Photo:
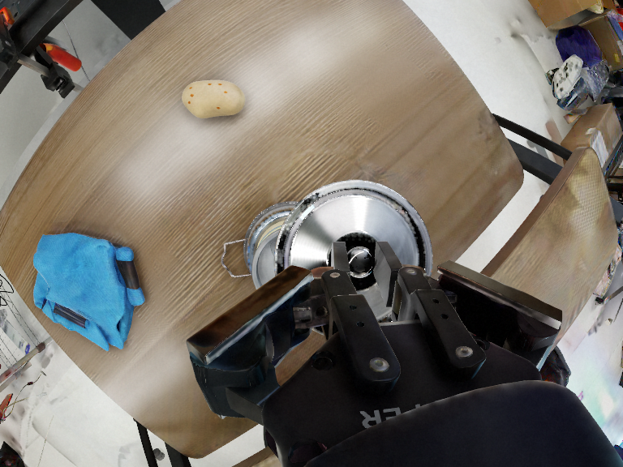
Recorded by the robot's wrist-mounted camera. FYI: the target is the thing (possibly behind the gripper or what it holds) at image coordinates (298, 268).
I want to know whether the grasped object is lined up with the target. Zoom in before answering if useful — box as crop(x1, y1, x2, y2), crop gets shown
crop(190, 110, 510, 430)
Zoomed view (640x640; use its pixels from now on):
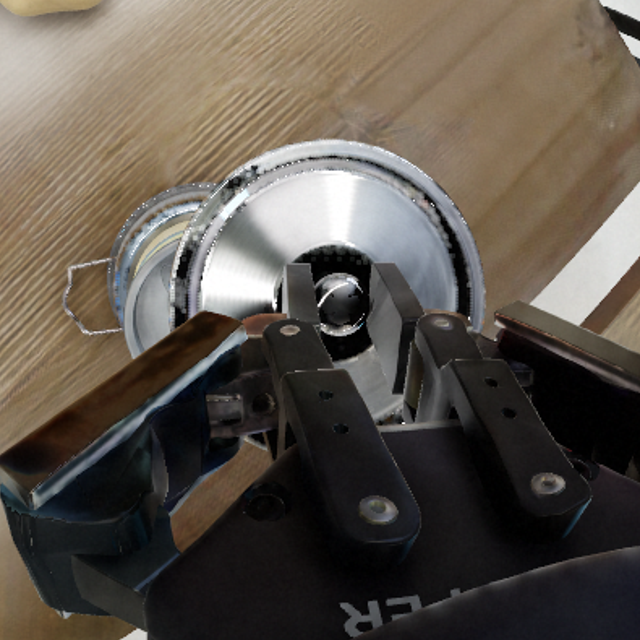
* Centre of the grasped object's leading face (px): (331, 302)
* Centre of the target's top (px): (217, 316)
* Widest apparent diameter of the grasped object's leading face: 273 px
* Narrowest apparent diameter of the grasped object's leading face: 265 px
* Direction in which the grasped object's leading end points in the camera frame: [-0.03, 0.03, 1.00]
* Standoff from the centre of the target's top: 40.9 mm
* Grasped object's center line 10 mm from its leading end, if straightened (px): (341, 310)
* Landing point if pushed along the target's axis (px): (301, 276)

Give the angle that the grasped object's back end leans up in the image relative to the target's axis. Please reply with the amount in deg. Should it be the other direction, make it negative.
+10

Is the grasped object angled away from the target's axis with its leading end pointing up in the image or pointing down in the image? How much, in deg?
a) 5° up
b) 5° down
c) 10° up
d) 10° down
d

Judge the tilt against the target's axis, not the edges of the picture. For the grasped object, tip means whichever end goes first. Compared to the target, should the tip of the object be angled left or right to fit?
Left.

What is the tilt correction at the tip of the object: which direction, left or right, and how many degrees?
Left, 5°

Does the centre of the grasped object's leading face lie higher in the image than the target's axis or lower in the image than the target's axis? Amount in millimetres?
Higher, 14.2 mm
